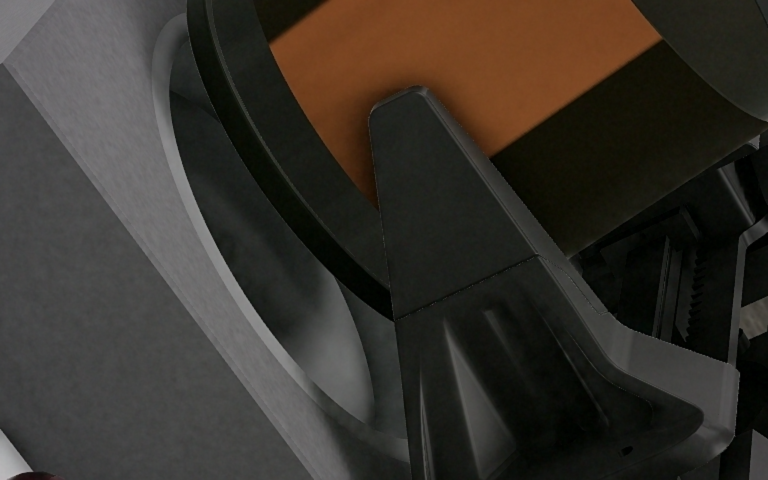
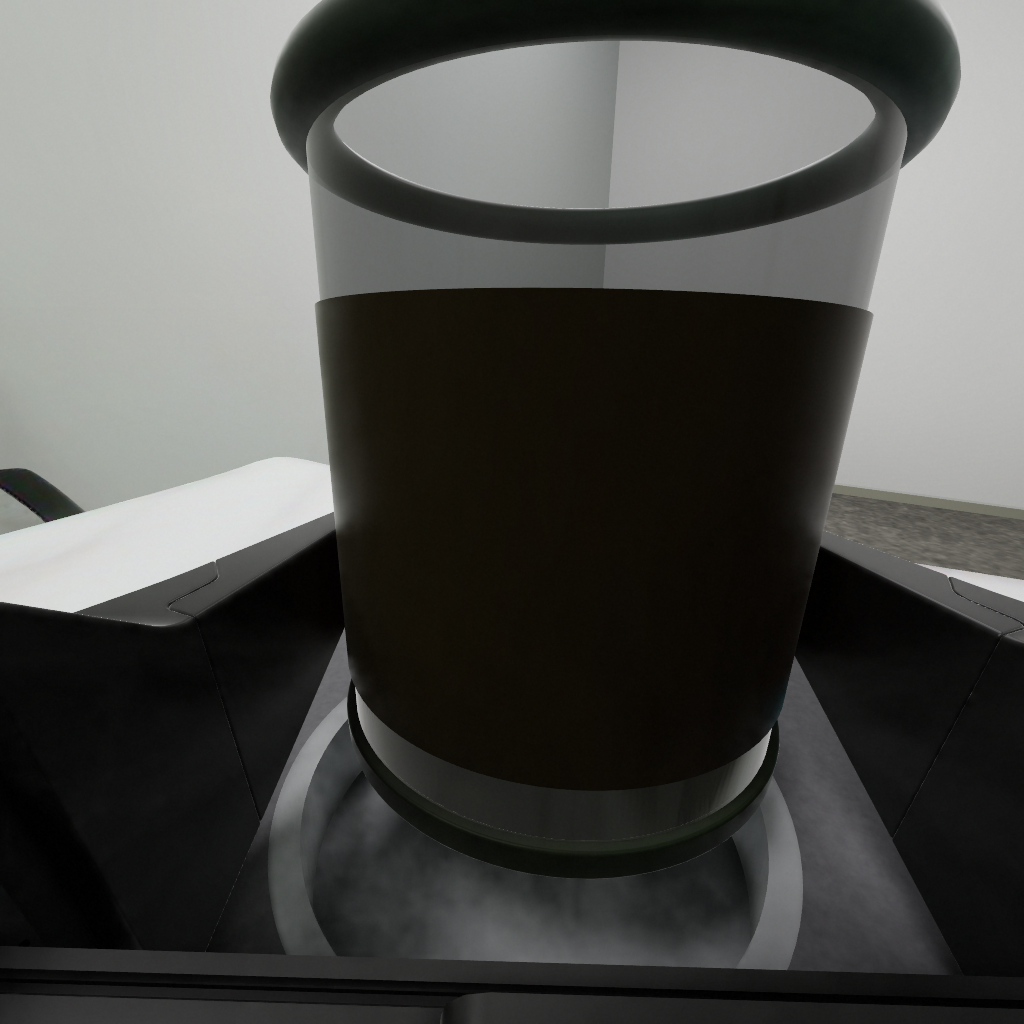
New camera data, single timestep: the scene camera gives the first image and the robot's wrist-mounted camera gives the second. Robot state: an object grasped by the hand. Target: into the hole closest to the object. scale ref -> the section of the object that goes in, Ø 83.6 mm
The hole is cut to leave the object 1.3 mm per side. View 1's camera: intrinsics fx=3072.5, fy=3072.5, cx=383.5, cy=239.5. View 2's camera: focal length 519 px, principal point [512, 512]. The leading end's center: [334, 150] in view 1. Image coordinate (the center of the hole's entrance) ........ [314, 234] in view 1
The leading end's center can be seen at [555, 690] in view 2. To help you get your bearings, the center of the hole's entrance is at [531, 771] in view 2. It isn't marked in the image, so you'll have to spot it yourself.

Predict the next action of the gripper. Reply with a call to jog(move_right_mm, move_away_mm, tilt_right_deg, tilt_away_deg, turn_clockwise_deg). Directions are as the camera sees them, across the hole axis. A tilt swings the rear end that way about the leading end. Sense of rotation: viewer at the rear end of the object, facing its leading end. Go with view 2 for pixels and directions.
jog(-4.3, -10.8, 0, -4, 0)
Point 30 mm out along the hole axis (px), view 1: [444, 155]
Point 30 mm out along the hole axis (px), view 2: [535, 644]
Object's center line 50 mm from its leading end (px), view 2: [569, 456]
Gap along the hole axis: 11.4 mm
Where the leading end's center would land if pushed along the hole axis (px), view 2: [553, 732]
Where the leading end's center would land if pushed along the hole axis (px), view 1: [286, 179]
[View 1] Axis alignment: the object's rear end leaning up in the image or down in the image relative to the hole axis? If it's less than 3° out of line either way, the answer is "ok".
Up
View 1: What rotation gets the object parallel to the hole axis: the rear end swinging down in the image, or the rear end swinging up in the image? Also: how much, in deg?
Down, 4°
